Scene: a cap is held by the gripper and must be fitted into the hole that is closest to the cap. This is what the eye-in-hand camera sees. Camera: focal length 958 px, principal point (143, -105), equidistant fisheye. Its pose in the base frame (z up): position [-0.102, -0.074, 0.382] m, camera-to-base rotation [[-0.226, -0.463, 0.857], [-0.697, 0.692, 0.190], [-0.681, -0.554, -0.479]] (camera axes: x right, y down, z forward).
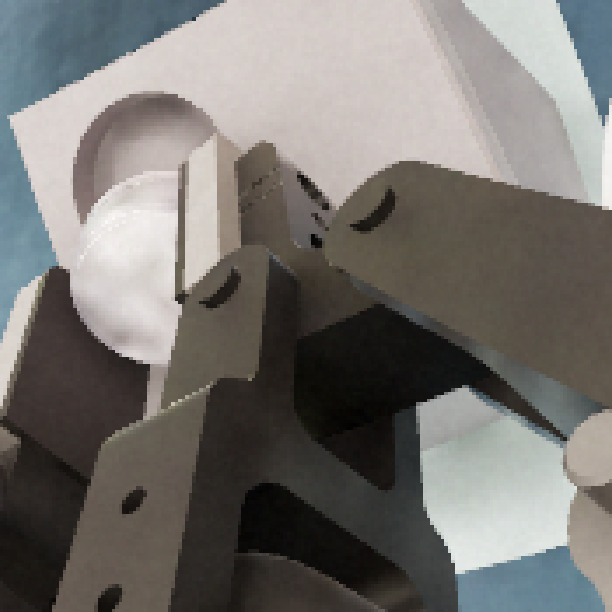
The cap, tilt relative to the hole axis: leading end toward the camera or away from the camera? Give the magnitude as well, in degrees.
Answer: away, 17°
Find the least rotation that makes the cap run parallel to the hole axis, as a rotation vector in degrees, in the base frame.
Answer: [-1, 29, 0]
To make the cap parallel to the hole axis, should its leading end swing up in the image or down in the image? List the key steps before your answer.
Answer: Leading end at (172, 253)
10 mm back along its center line: (164, 284)
If it were straight, that would be at (140, 258)
The difference has a component of 28.0 px down in the image
At about 6.84 px/mm, that's 28.0 / 6.84 = 4.1 mm
Its rear end leans asin(4.1 / 10) = 24° that way, so its leading end points up in the image
Answer: down
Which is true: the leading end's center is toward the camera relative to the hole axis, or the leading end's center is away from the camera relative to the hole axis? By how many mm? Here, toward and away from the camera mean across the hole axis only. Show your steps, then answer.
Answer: Leading end at (172, 253), hole at (149, 181)
Gap along the axis ≈ 10.1 mm
Pushed straight in, it lands at (200, 247)
Its miss has a component of 43.8 px toward the camera
Scale that way ≈ 5.48 px/mm
Offset = 43.8 / 5.48 = 8.0 mm
Answer: toward, 8.0 mm
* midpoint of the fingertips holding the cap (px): (164, 278)
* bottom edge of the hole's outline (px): (158, 271)
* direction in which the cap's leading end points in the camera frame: [0.14, -0.11, 0.98]
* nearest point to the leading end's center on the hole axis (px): (119, 182)
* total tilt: 29°
